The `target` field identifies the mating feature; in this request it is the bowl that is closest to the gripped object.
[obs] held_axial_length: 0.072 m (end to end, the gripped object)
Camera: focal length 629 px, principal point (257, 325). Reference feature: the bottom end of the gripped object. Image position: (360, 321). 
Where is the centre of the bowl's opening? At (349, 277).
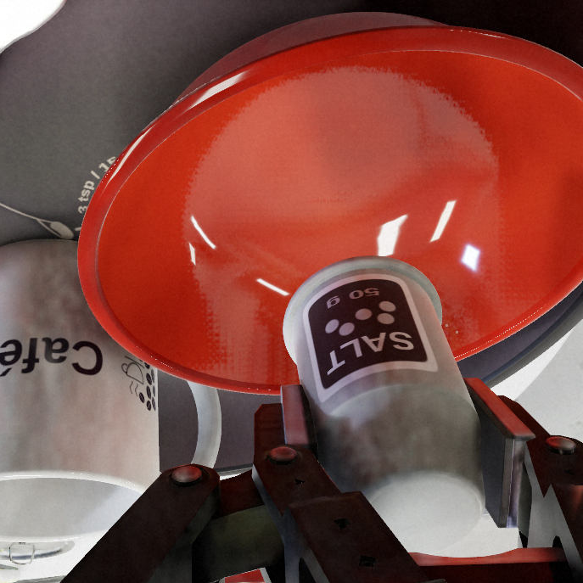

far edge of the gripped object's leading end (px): (374, 378)
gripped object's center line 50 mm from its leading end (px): (395, 445)
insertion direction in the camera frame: [-0.10, -0.84, 0.53]
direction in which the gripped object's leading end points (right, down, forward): [-0.03, -0.58, 0.82]
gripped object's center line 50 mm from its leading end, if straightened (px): (398, 487)
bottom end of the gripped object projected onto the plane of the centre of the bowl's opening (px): (351, 279)
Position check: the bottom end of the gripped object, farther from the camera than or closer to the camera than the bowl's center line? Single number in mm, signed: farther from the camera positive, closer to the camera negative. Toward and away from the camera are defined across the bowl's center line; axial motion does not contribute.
1.2
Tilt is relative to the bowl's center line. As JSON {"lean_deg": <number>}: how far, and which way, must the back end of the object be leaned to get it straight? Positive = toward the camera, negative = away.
{"lean_deg": -22.9}
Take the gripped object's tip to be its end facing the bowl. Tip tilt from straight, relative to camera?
22.9° away from the camera.
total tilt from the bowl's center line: 23.0 degrees
